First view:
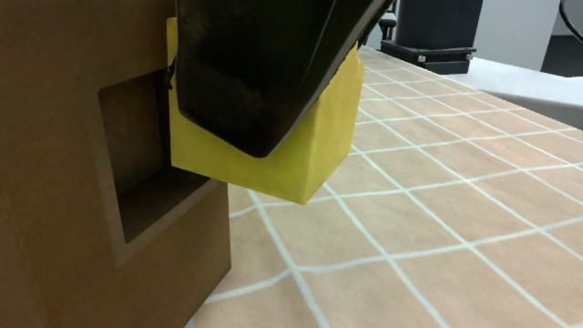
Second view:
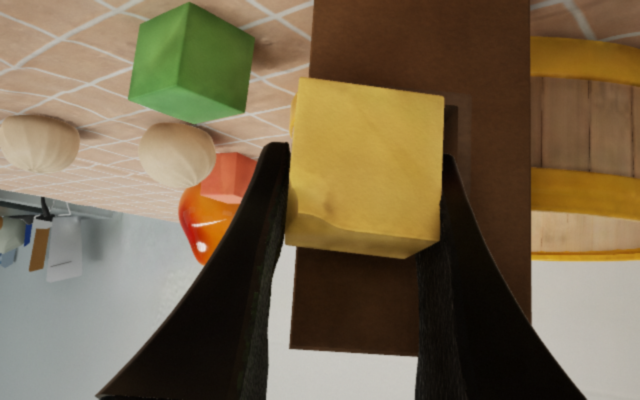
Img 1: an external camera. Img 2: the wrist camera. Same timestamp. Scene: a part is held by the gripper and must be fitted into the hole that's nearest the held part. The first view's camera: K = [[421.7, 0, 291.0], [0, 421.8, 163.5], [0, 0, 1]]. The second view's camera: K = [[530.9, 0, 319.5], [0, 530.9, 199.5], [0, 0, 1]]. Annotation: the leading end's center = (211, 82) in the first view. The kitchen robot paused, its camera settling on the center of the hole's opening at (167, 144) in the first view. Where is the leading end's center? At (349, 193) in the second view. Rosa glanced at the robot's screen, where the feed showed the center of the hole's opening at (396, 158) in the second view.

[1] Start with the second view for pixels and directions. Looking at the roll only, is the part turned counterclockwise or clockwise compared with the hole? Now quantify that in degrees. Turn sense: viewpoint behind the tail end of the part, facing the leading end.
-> 1 degree clockwise
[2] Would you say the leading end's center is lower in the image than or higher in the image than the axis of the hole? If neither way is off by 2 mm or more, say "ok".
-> Lower
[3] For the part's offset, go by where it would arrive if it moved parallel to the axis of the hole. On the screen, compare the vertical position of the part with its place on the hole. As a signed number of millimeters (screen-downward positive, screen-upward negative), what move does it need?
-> -11 mm
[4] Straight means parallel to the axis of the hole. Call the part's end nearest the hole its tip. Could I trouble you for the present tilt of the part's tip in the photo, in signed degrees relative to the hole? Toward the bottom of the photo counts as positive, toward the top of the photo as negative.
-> +4°
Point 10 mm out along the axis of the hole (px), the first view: (202, 151)
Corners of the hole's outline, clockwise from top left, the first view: (97, 90), (203, 53), (211, 178), (126, 247)
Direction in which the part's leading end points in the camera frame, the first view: [-0.91, -0.27, 0.32]
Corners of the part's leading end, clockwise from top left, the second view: (296, 129), (410, 142), (405, 259), (284, 247)
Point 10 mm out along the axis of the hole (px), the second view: (403, 149)
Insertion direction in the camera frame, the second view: [-0.04, 0.17, 0.98]
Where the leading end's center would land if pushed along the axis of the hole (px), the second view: (347, 195)
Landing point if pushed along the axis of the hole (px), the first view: (195, 80)
